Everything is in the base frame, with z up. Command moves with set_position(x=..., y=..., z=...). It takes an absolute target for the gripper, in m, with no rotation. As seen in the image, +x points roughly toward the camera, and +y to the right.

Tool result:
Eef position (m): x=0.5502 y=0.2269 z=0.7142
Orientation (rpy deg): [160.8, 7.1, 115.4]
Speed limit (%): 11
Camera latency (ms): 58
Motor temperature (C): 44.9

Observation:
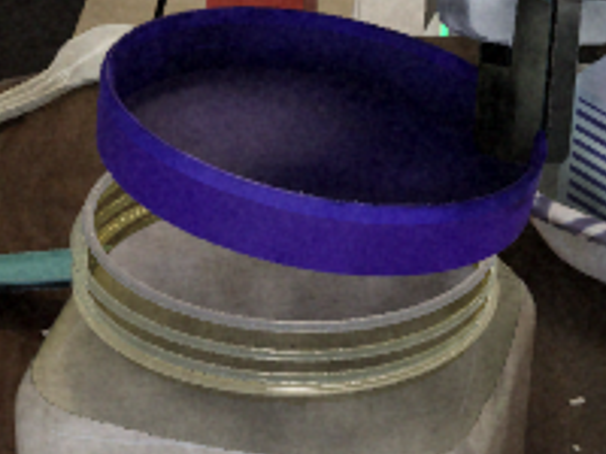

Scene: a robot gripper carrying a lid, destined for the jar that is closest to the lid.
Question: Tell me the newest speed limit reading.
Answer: 11%
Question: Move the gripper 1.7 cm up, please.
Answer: set_position(x=0.5502, y=0.2269, z=0.7312)
